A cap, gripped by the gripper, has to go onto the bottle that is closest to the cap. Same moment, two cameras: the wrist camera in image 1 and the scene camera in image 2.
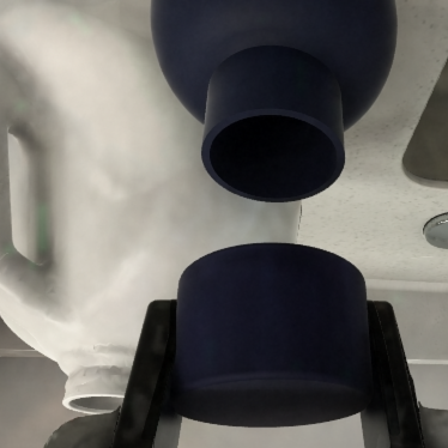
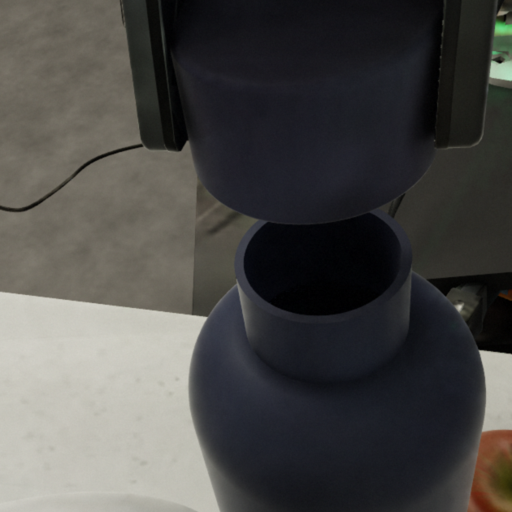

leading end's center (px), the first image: [273, 287]
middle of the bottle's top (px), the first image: [274, 160]
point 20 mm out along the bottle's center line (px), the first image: [272, 226]
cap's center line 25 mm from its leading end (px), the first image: [272, 395]
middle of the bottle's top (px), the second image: [320, 256]
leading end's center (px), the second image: [311, 143]
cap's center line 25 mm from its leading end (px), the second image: [303, 18]
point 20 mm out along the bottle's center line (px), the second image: [315, 186]
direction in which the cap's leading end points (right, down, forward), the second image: [0.25, 0.63, 0.73]
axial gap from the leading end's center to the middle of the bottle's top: 34.1 mm
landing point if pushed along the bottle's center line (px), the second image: [320, 270]
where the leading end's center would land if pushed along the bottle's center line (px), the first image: [276, 171]

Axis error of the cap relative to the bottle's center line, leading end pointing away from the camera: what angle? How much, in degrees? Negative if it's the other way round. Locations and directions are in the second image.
0.5

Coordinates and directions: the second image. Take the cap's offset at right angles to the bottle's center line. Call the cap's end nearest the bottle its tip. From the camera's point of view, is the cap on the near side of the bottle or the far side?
The near side.

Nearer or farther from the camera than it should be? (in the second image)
nearer
